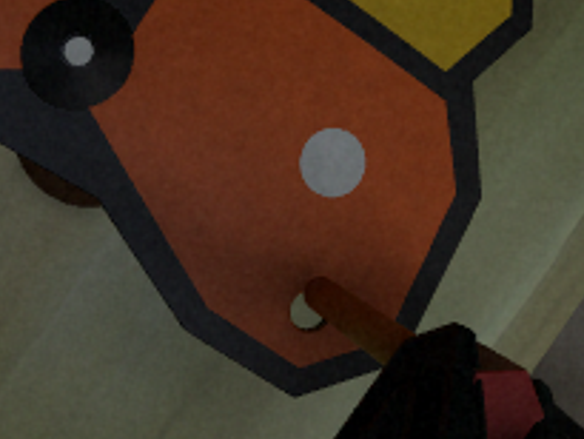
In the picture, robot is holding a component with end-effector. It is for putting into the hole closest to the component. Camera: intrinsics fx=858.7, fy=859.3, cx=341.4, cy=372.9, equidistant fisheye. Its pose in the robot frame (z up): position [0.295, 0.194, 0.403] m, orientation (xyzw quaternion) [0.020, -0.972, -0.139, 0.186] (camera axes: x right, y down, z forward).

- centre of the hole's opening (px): (310, 310)
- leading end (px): (317, 292)
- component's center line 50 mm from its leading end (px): (406, 355)
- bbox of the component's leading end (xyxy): [301, 275, 334, 309]
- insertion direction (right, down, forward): [-0.36, -0.28, 0.89]
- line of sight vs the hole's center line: 22.7°
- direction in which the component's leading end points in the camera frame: [-0.34, -0.31, 0.89]
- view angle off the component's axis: 22.7°
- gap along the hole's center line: 3.7 mm
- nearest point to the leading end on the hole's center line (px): (315, 314)
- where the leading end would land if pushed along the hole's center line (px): (312, 289)
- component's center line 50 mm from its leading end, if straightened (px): (411, 346)
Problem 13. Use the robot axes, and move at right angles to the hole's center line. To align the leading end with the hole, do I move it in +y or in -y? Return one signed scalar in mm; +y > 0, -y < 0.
5.2
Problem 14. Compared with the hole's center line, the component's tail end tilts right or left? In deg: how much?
left, 0.9°
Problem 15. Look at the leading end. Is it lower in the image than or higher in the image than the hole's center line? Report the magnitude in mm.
higher, 5.2 mm
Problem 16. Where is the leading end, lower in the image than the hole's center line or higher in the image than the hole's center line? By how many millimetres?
higher, 5.2 mm
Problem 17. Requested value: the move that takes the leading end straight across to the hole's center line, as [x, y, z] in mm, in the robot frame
[0.1, 5.2, 0.0]
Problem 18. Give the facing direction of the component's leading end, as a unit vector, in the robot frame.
[-0.01, -0.03, -1.00]
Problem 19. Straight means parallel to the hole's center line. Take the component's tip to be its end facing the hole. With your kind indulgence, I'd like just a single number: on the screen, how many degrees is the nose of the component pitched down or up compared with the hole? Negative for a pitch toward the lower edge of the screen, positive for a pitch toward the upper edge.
+1.8°
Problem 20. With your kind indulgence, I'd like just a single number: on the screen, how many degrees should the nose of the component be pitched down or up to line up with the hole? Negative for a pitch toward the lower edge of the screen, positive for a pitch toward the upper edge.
-1.8°
